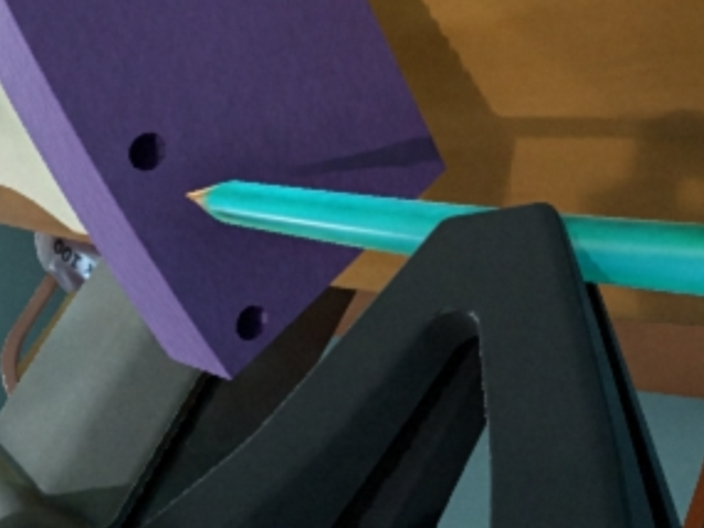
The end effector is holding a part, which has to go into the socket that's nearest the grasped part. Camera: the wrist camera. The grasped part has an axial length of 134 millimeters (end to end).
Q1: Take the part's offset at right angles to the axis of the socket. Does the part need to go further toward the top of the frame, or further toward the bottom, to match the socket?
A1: Further toward the top
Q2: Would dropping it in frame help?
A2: No
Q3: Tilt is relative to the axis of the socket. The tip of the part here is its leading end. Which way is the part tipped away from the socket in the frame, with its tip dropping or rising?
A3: rising
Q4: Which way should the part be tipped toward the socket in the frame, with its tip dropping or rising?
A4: dropping
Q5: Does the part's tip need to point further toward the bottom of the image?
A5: Yes
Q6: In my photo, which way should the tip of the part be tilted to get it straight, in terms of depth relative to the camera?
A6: Away from the camera
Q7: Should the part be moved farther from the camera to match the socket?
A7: No
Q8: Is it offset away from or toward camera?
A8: Away
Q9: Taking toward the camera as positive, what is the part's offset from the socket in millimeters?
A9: -3.2 mm
